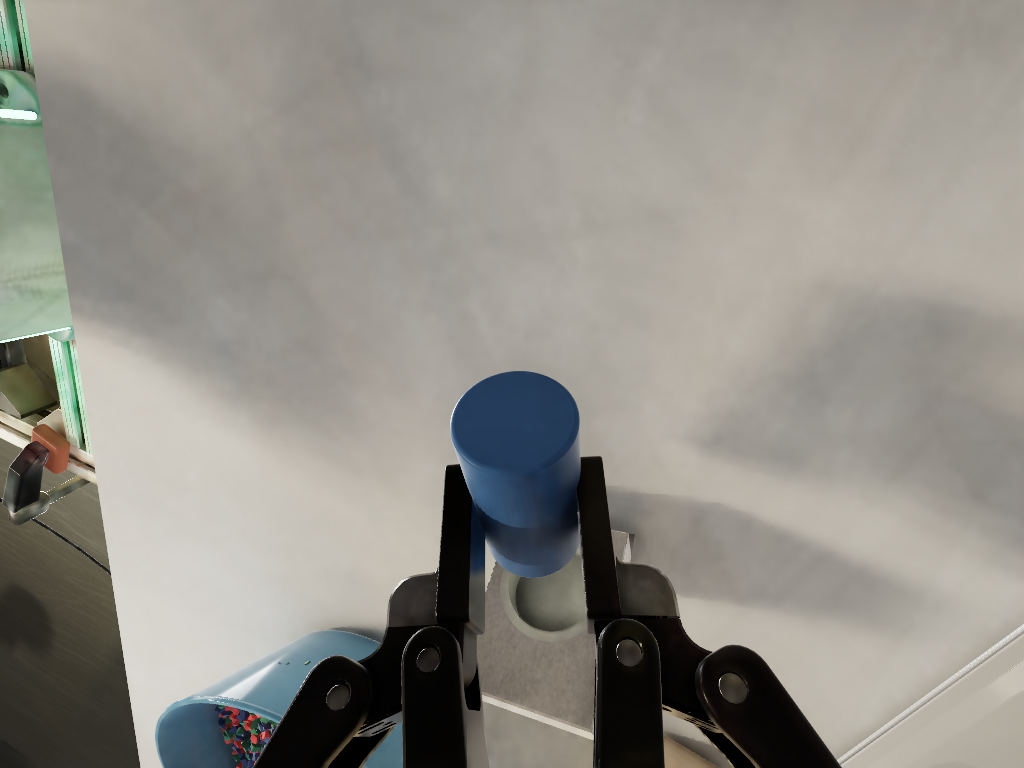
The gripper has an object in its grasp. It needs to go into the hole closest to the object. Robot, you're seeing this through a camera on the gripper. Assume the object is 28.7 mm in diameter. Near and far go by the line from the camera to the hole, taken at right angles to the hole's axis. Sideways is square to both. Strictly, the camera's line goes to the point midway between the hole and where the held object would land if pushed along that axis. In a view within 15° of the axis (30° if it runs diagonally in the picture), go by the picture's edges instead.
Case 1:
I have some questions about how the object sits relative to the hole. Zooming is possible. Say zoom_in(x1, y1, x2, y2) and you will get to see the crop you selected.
zoom_in(380, 380, 700, 700)
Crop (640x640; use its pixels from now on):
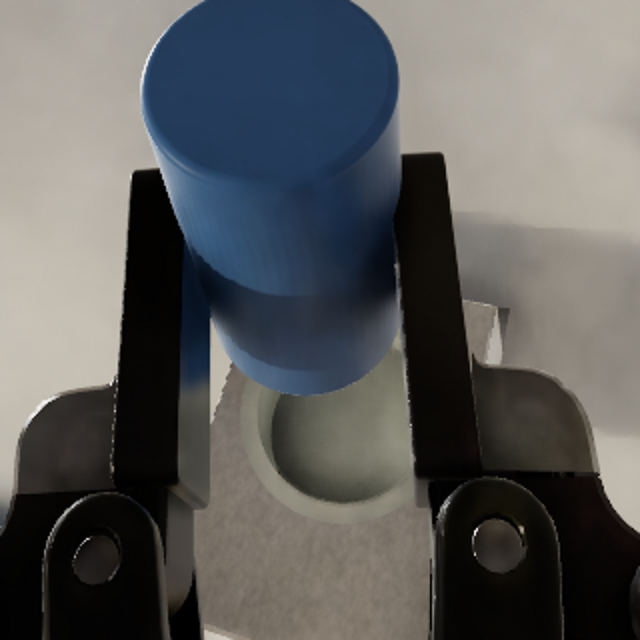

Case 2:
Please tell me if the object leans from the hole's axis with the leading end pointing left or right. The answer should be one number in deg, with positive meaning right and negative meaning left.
-6

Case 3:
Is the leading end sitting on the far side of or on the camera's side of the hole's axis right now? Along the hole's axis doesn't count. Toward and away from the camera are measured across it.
far side

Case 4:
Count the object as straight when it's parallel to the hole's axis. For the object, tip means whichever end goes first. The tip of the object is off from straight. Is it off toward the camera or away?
away

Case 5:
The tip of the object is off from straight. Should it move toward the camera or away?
toward
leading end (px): (307, 303)
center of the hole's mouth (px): (343, 407)
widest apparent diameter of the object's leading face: 189 px
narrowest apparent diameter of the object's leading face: 178 px
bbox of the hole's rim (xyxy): [257, 322, 433, 503]
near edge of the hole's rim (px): (382, 494)
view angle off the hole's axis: 21°
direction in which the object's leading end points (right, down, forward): [0.11, 0.65, 0.75]
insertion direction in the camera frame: [0.22, 0.64, 0.73]

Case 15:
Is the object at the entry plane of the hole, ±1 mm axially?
no
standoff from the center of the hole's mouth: 25 mm
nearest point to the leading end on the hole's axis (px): (316, 348)
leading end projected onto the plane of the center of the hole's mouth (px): (334, 365)
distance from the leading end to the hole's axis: 7 mm
